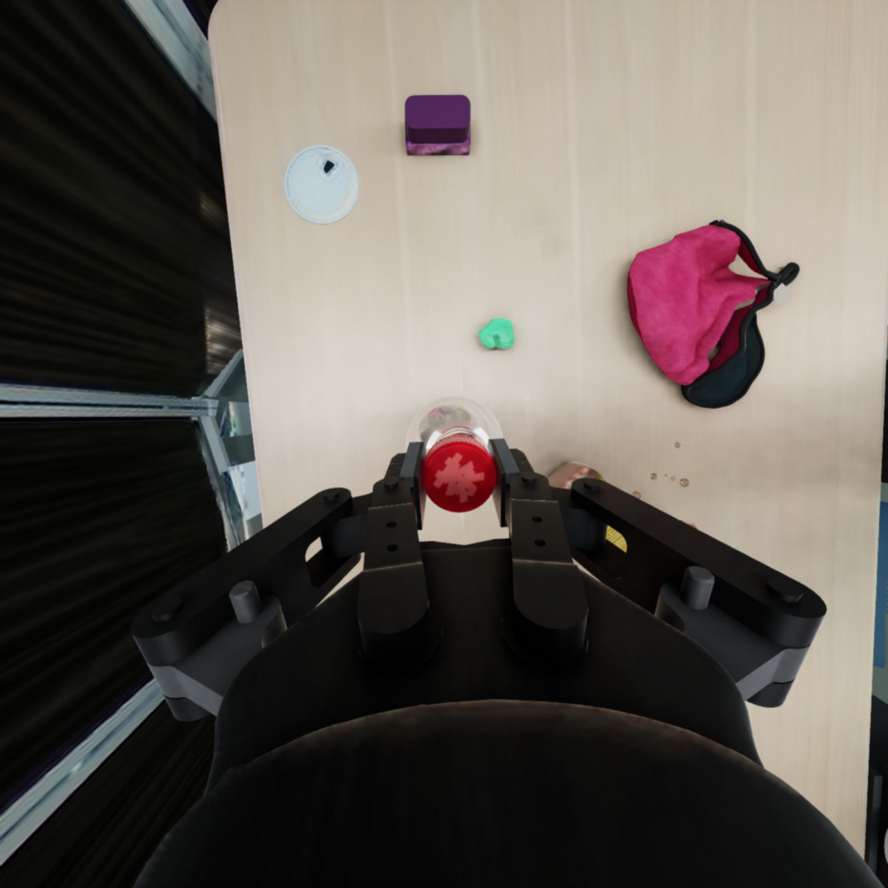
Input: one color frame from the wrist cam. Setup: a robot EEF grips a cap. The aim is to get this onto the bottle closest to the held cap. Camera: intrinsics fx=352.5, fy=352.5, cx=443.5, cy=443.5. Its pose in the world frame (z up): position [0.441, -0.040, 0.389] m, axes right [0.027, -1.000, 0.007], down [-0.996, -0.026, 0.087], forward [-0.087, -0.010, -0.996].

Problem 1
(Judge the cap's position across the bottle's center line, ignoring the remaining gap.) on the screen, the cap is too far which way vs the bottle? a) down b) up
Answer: a

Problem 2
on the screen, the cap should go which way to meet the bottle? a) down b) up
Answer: b

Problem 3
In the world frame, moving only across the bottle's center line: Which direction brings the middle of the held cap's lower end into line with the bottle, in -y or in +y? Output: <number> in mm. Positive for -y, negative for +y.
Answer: 2

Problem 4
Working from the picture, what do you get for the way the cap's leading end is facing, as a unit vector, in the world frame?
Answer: [0.10, -0.02, -0.99]

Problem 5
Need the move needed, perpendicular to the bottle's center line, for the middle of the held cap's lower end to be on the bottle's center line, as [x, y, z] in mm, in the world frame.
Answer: [4.3, -1.5, 0.0]

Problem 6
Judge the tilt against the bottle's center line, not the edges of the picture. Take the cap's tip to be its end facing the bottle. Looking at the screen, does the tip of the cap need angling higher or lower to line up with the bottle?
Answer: Lower

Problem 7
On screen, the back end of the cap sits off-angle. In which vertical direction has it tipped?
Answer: Down

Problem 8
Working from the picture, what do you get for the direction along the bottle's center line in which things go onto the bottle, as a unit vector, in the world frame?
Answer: [0.00, 0.00, -1.00]

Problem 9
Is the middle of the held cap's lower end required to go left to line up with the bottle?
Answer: no

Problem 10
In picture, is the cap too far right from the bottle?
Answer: No

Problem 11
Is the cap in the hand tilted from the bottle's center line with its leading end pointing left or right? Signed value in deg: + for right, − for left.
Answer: 1.3

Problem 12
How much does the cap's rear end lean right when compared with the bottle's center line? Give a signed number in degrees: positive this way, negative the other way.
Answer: -1.3

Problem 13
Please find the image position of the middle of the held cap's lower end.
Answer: (457, 468)

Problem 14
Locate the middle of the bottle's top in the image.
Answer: (461, 457)

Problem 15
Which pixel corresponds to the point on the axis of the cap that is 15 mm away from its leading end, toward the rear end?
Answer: (458, 478)

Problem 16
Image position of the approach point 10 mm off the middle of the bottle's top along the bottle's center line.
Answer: (462, 460)

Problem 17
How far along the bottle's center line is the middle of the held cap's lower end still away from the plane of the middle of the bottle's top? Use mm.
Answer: Can't tell exactly when looking along the axis: probably 0 to 7 mm. A look from the side would settle it.

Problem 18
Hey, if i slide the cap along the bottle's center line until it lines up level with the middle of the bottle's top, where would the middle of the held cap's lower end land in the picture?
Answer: (457, 467)
